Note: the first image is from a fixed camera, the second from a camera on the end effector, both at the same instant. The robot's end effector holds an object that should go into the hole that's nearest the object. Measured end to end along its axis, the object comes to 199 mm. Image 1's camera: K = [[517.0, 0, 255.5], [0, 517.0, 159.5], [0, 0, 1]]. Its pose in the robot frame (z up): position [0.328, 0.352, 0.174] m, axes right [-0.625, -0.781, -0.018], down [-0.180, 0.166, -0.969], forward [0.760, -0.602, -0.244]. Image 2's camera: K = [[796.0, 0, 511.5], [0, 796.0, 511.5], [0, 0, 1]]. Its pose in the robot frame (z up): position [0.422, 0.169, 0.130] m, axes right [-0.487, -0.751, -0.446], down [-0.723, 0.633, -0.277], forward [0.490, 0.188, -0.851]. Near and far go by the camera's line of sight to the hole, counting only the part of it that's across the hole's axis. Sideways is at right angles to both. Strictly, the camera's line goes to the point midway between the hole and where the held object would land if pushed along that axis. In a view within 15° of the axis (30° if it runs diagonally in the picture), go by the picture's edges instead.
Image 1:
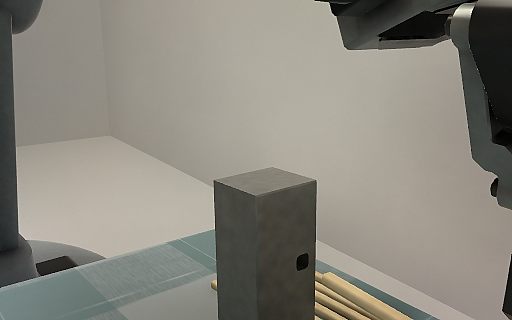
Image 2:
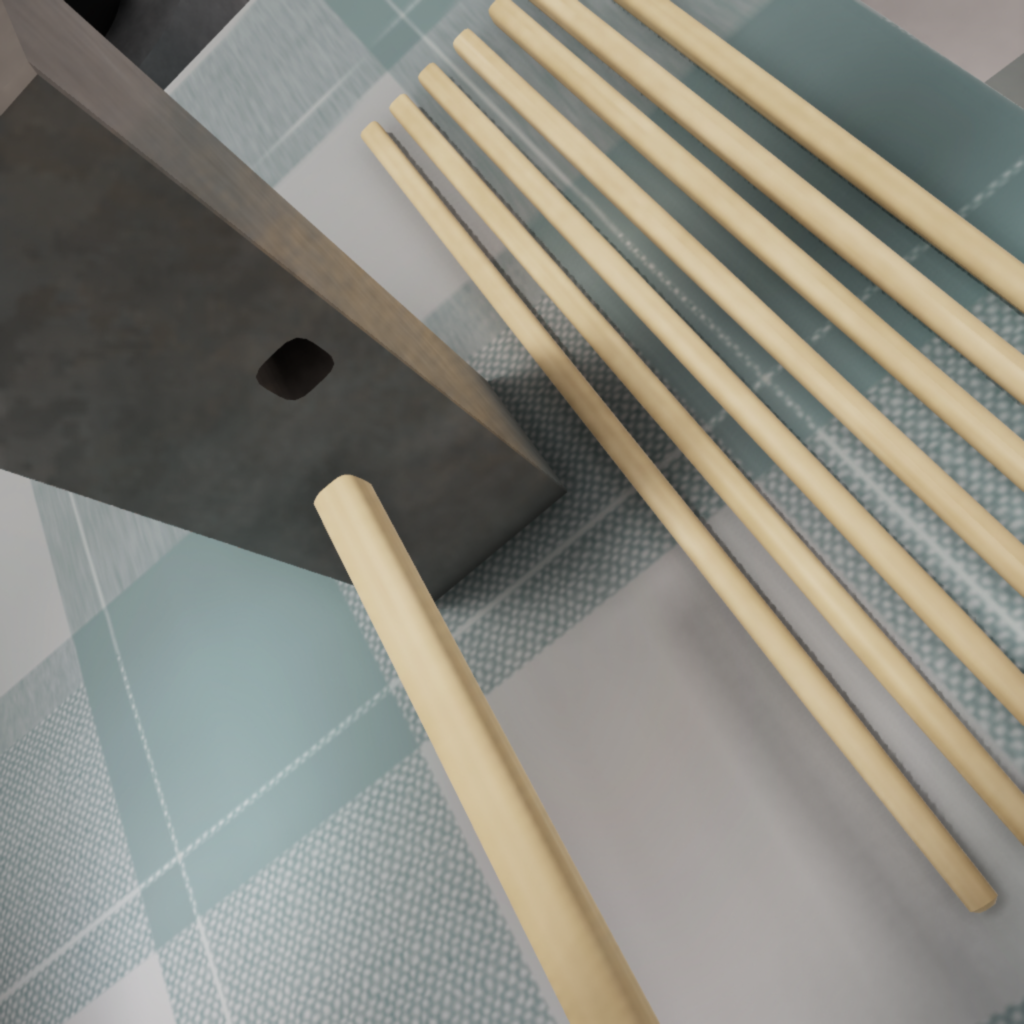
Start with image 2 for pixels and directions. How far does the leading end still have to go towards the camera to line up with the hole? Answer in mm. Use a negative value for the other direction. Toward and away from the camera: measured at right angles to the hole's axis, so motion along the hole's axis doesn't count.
2
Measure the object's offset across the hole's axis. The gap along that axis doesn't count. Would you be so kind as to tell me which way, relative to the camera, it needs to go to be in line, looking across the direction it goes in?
Toward the camera
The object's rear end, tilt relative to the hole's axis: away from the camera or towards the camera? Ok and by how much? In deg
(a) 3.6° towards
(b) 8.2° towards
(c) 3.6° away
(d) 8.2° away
c
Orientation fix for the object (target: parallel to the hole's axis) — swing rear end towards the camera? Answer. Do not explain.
yes
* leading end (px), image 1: (325, 278)
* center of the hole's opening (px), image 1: (302, 261)
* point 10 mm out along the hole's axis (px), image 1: (317, 269)
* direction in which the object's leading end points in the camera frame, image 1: [-0.59, -0.24, 0.77]
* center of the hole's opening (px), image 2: (296, 370)
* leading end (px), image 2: (341, 491)
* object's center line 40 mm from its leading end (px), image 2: (519, 838)
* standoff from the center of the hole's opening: 18 mm
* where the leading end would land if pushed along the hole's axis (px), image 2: (285, 386)
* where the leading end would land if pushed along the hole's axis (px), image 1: (298, 264)
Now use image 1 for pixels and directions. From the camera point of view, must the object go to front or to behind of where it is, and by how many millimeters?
To behind, 2 mm
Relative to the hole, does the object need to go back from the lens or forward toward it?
Back from the lens, 2 mm.
